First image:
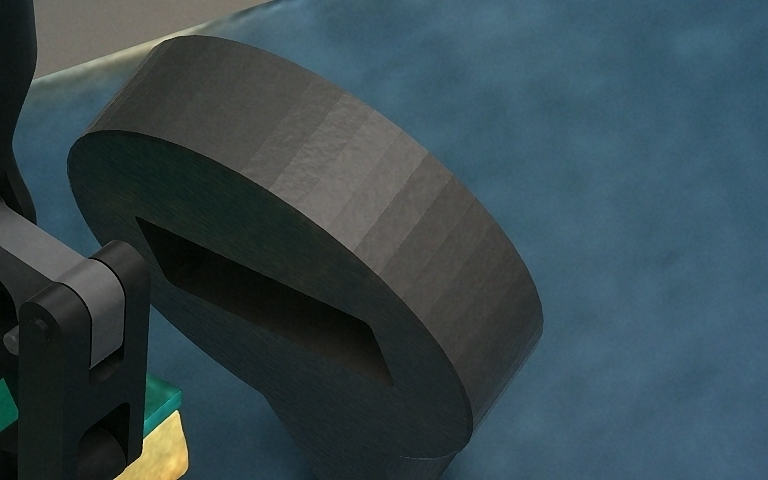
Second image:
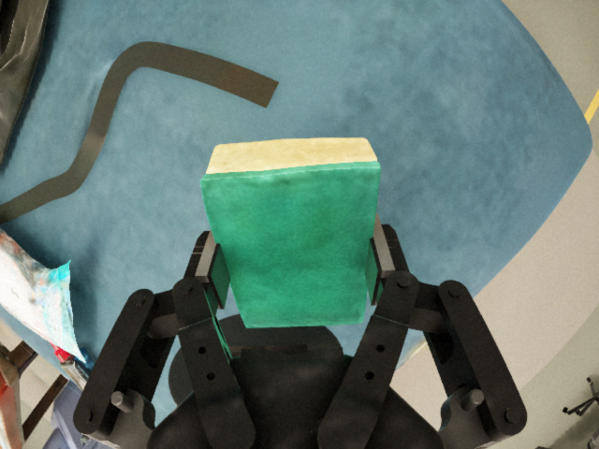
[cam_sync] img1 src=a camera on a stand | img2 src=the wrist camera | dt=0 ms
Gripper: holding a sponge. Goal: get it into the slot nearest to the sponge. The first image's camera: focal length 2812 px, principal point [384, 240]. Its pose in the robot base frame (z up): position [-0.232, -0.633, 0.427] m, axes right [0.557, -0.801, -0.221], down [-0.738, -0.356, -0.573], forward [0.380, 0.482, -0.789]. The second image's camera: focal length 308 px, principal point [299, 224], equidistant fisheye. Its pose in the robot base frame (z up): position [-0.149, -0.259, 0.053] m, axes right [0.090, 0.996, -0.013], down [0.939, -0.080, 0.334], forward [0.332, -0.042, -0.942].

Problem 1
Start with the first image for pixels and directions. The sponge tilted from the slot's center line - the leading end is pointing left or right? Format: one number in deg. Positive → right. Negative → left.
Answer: 12

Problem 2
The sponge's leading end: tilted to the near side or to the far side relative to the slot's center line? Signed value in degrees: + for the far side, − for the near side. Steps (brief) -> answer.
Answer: If it were straight, the sponge would be seen about 74° from end-on
It's seen about 58° from end-on
Its back end leans 74 - 58 = 16° to the near side, so its leading end points to the far side
Final answer: 16

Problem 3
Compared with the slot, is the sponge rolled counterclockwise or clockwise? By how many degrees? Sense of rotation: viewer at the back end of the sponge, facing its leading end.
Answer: clockwise, 1 degree

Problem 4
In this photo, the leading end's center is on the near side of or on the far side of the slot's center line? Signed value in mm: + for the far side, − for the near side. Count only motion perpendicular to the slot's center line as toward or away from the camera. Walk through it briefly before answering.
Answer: The first image: leading end at [81, 372], slot at [264, 302]
The second image: leading end at [303, 309], slot at [253, 360]
Let g be the gap along the axis, d the offset away from the first image's camera, and s the offset to the right in the first image
s ≈ -23.6 mm
In the first image it looks 39.1 mm out along the axis: 0.94 g + 0.34 d + 0.01 s = 39.1
In the second image it looks 35.3 mm across the axis (right is positive): 0.78 d - 0.63 s = 35.3
Solving: g = 32.4 mm, d = 26.2 mm
Final answer: 26.2

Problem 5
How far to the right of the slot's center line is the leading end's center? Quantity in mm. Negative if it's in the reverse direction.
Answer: -23.6

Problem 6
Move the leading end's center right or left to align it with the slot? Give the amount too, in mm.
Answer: right, 23.6 mm
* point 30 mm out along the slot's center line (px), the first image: [189, 401]
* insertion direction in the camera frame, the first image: [0.56, -0.74, 0.38]
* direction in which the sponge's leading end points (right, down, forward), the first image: [0.62, -0.48, 0.62]
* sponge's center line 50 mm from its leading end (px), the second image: [296, 250]
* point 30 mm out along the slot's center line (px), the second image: [244, 324]
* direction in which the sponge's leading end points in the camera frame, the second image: [0.07, 0.76, 0.64]
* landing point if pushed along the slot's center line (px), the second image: [307, 349]
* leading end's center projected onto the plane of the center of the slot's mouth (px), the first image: [162, 270]
